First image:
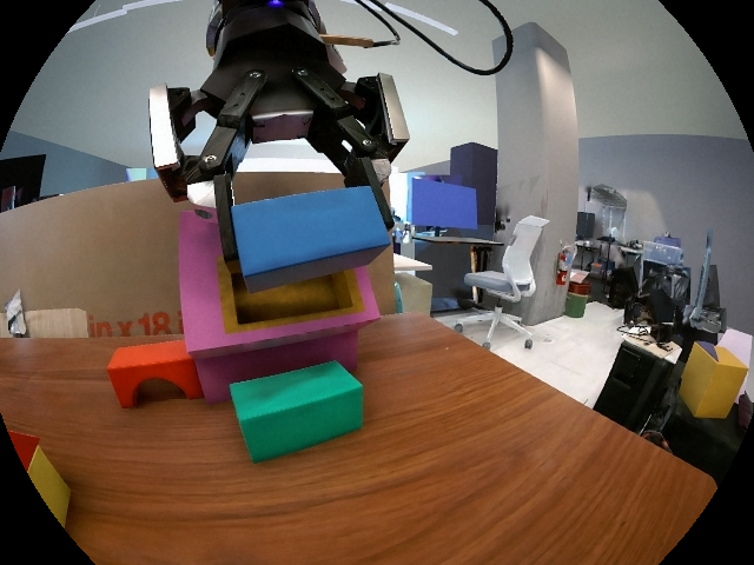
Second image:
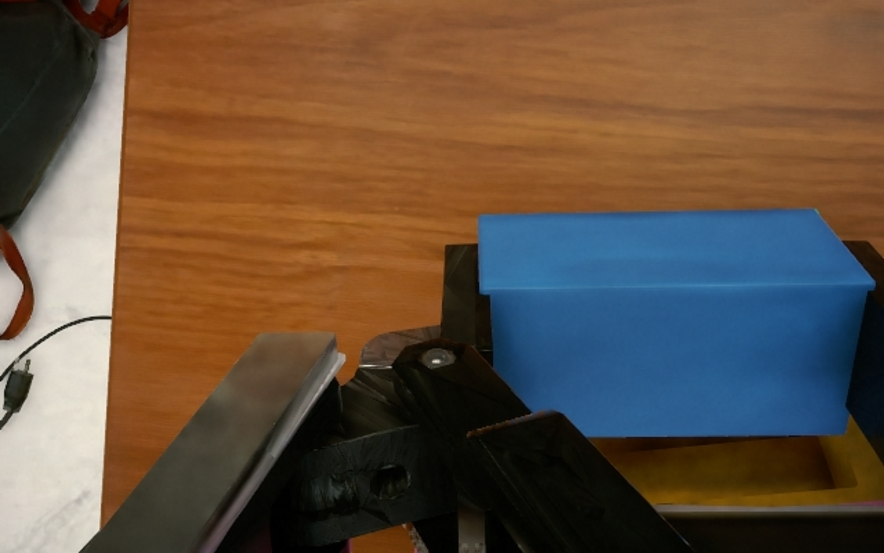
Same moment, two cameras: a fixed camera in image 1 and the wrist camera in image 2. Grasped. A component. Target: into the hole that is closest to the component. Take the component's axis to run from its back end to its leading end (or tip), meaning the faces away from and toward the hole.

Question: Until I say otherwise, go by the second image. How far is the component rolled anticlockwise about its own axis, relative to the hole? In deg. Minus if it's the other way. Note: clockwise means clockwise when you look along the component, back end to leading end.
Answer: 5
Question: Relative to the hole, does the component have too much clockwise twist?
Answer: No.
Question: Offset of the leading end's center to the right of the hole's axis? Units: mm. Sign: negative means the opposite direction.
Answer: -1.8
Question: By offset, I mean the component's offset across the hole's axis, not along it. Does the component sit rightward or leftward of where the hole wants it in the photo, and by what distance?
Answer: Leftward, 1.8 mm
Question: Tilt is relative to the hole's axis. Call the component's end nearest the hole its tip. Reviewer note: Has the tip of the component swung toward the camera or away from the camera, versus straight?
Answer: The tip has swung 5° toward the camera.
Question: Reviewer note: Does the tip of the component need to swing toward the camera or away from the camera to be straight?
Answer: The tip needs to swing 5° away from the camera.
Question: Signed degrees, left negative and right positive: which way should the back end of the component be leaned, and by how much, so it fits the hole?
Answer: -10°
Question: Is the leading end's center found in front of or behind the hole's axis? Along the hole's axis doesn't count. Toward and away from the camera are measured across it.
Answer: in front
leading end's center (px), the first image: (303, 250)
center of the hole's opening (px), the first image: (293, 285)
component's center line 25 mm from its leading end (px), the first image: (311, 227)
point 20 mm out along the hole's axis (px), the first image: (303, 270)
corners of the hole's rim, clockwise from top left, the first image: (229, 261), (339, 253), (353, 307), (238, 324)
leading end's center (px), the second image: (648, 389)
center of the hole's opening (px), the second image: (664, 441)
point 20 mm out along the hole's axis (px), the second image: (654, 360)
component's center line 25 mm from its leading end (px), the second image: (658, 263)
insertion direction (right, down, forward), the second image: [0.21, 0.84, 0.50]
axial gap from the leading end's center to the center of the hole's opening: 21.0 mm
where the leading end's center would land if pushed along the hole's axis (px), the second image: (659, 476)
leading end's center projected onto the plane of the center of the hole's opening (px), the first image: (292, 268)
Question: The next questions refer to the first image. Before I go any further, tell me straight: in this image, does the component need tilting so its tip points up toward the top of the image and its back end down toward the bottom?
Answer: No
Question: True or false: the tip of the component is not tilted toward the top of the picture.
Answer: False
